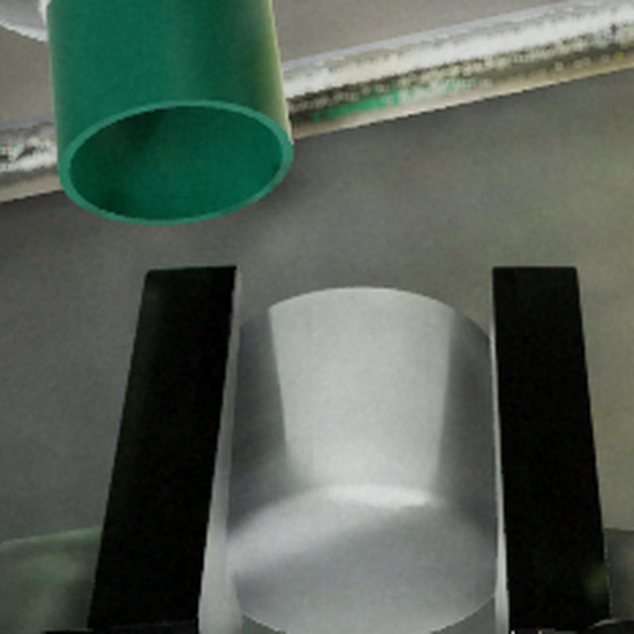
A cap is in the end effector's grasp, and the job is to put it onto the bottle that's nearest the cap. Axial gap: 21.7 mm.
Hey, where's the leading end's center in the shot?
(358, 371)

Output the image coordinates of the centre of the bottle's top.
(176, 165)

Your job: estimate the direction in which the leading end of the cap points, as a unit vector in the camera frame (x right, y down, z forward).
[-0.03, -0.75, 0.66]

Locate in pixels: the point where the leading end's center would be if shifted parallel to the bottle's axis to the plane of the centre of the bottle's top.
(323, 148)

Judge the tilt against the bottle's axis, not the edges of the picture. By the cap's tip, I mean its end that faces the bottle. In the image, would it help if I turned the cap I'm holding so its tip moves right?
No

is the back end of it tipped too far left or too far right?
left

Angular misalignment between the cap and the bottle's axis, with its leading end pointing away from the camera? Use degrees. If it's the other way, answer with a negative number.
+10

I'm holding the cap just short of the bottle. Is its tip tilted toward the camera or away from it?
Away from the camera.

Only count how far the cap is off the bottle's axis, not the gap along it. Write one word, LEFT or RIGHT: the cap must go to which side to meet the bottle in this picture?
LEFT
